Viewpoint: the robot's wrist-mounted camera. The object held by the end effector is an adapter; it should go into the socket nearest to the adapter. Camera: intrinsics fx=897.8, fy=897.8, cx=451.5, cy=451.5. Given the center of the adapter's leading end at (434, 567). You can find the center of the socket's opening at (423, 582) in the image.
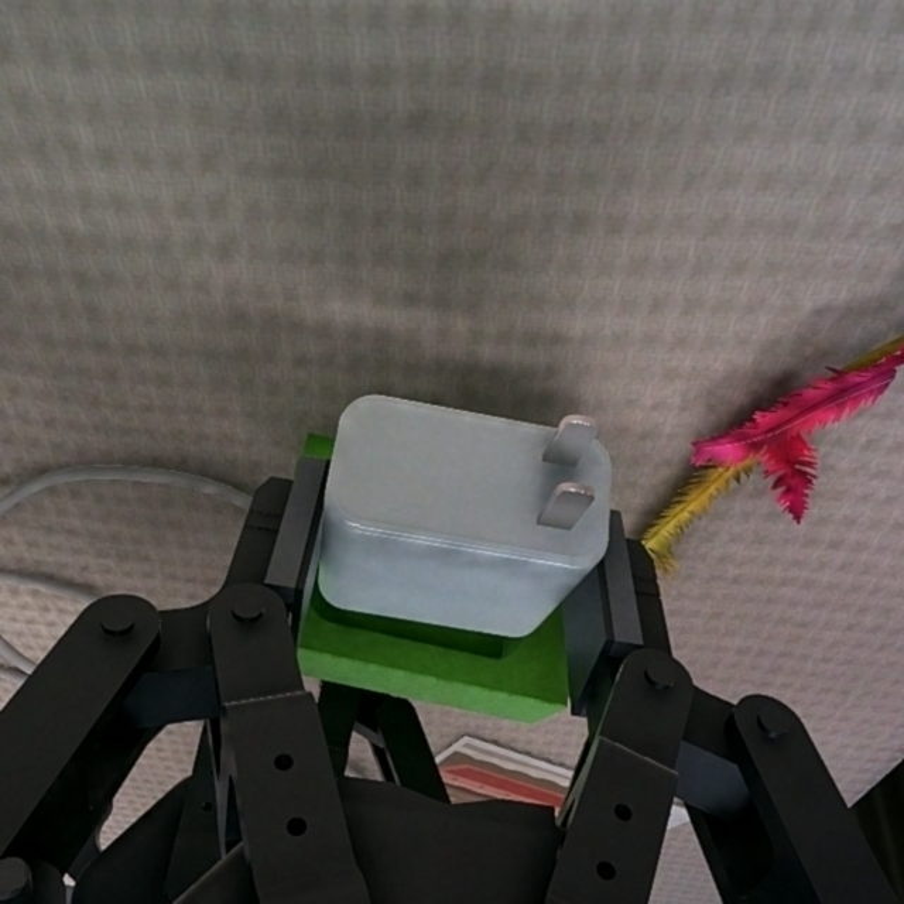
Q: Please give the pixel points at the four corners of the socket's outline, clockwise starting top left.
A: (330, 502), (534, 551), (519, 664), (302, 616)
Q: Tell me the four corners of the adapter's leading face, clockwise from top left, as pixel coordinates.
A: (335, 494), (546, 532), (537, 643), (313, 605)
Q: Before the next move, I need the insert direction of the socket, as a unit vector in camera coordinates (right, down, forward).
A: [-0.22, 0.40, 0.89]
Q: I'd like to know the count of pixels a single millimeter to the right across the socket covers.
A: 4.0
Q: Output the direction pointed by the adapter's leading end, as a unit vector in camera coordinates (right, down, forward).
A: [-0.16, 0.43, 0.89]
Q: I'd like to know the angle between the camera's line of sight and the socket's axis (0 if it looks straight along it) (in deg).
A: 19°
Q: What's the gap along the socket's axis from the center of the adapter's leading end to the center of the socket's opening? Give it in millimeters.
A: 13.3 mm
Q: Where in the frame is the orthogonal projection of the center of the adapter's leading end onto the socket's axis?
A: (435, 566)
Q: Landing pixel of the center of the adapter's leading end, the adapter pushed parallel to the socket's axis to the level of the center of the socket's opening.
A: (423, 583)
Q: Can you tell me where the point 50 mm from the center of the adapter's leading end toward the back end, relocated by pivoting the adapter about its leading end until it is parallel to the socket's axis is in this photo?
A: (492, 488)
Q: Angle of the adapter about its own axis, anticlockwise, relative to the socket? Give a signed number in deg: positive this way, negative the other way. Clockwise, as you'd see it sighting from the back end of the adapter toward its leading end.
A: 2
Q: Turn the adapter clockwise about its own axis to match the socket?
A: yes
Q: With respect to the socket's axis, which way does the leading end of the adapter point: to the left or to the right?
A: right
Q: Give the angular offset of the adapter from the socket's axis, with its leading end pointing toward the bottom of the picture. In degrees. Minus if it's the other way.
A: 1
